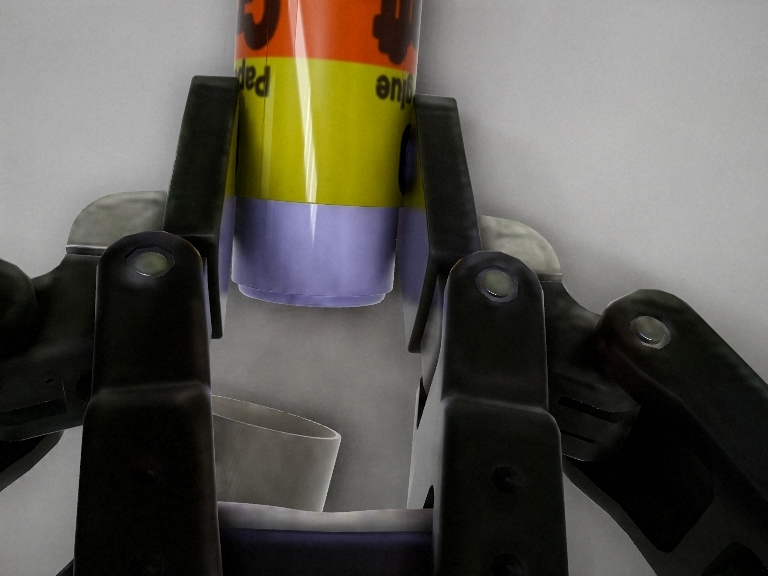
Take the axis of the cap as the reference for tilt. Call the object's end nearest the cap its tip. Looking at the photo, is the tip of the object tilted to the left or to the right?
To the right.
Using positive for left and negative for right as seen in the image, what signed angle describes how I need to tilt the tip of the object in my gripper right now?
12°
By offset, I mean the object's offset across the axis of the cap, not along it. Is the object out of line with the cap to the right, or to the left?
right
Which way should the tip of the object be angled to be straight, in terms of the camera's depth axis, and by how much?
Toward the camera, 10°
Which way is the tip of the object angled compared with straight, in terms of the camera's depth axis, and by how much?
Away from the camera, 10°
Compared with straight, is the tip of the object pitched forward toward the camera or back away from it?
The tip is pitched back away from the camera.
